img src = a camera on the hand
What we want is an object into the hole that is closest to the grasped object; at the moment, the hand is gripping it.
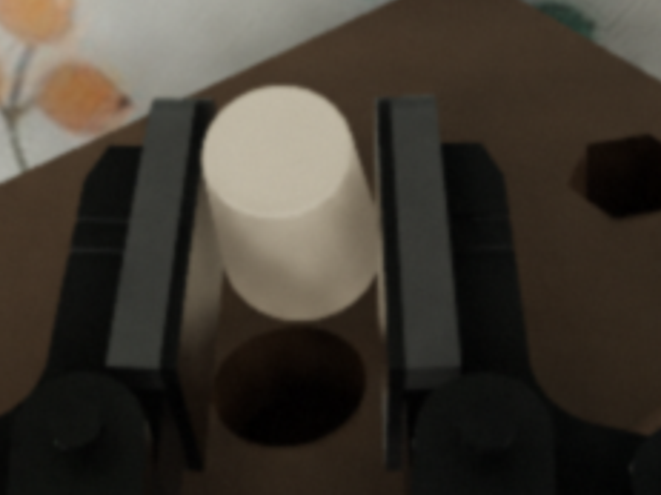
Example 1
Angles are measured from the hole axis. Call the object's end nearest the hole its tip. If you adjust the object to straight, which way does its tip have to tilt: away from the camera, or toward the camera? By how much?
Toward the camera, 24 degrees
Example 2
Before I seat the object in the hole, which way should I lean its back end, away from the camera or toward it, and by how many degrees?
Away from the camera, by 24 degrees.
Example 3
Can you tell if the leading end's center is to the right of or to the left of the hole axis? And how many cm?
0.6 cm right
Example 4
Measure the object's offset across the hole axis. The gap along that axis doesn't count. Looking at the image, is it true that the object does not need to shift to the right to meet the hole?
Yes
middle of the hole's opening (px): (288, 384)
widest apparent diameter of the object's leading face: 161 px
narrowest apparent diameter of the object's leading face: 147 px
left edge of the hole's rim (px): (212, 401)
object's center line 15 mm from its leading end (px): (288, 196)
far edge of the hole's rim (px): (275, 329)
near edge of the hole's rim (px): (302, 444)
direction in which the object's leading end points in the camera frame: [0.06, 0.59, 0.81]
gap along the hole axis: 2.7 cm
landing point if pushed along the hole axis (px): (332, 380)
